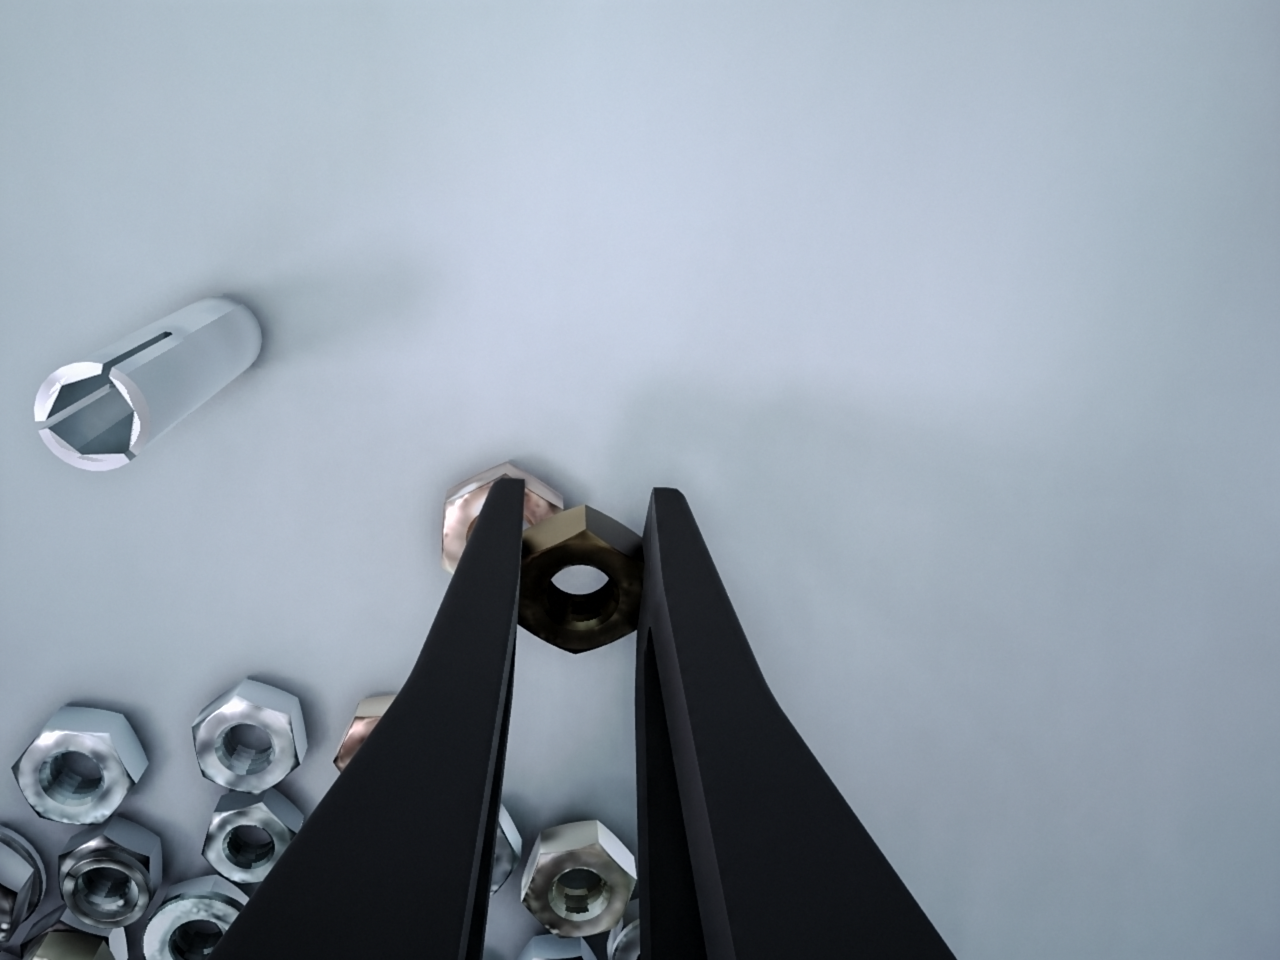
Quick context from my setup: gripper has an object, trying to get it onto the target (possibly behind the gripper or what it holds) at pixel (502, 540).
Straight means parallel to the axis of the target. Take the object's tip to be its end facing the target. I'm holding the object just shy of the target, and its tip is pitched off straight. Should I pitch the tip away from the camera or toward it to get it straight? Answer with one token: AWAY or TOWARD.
AWAY

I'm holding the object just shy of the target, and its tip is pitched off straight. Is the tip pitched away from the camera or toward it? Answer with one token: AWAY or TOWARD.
TOWARD

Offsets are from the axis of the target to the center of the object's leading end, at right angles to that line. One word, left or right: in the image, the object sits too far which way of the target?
right

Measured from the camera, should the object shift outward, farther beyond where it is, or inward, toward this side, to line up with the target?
Outward
